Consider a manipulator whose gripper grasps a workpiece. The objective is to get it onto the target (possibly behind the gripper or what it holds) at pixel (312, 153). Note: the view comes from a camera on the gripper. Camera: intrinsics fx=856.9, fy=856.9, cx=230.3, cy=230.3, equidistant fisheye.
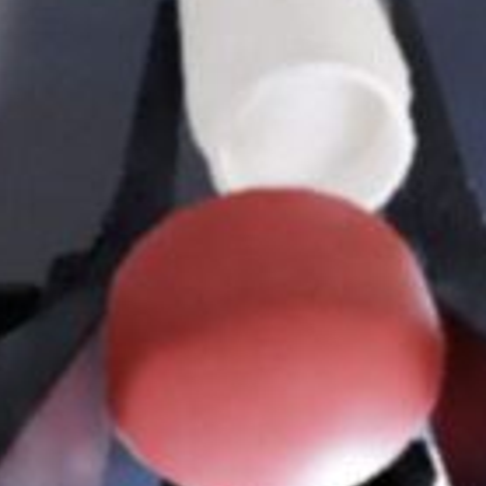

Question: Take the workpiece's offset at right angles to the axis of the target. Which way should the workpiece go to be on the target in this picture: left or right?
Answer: right

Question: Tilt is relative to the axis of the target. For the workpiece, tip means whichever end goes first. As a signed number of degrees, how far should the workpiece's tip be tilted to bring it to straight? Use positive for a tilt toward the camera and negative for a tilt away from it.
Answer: +6°
